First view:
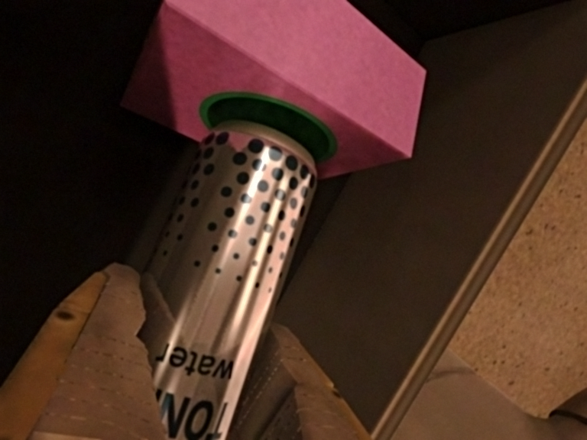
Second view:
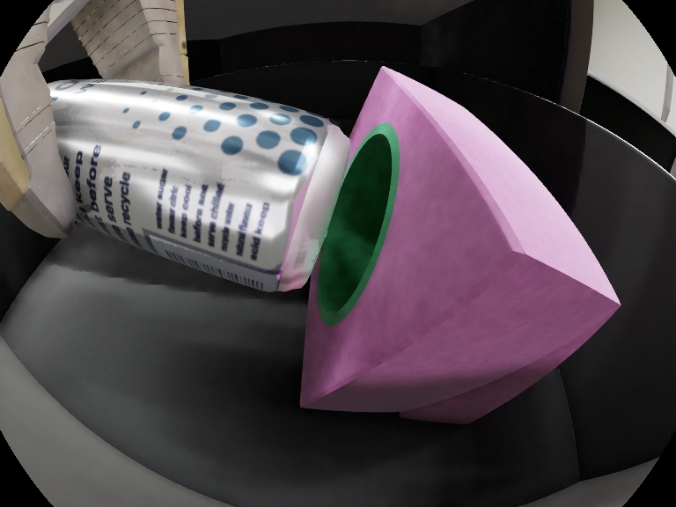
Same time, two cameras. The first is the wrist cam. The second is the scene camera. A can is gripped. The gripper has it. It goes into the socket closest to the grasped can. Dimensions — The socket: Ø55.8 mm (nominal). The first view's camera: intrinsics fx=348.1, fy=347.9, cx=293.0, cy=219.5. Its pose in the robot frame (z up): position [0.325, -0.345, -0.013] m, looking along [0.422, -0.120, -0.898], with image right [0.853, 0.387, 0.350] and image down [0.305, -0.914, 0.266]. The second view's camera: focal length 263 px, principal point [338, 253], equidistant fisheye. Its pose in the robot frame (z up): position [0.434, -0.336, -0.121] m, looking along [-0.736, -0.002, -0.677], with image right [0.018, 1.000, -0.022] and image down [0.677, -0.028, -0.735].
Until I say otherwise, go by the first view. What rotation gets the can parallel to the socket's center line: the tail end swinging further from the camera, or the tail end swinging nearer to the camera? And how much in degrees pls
1° further
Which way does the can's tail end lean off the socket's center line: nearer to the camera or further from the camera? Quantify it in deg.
1° nearer
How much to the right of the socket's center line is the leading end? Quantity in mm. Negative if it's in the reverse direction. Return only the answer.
+1
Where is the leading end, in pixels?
[265, 149]
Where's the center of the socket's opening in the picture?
[268, 134]
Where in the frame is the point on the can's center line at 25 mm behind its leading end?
[246, 200]
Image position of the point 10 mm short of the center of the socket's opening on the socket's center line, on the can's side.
[262, 154]
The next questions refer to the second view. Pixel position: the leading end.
[325, 213]
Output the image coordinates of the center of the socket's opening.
[347, 221]
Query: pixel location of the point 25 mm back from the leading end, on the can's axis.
[245, 189]
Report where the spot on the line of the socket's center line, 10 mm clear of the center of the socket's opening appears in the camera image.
[316, 212]
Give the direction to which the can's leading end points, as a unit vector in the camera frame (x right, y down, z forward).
[0.94, 0.29, 0.16]
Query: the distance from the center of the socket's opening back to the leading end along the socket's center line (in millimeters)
7
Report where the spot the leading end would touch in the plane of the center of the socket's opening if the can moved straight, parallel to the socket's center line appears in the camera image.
[348, 220]
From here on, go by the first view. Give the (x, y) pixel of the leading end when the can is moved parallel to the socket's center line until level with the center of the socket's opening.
[270, 134]
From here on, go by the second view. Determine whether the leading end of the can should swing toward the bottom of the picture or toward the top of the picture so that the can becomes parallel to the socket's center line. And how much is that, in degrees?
2° up
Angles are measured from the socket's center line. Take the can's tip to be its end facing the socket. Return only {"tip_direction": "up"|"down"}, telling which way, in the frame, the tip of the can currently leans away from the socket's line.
{"tip_direction": "down"}
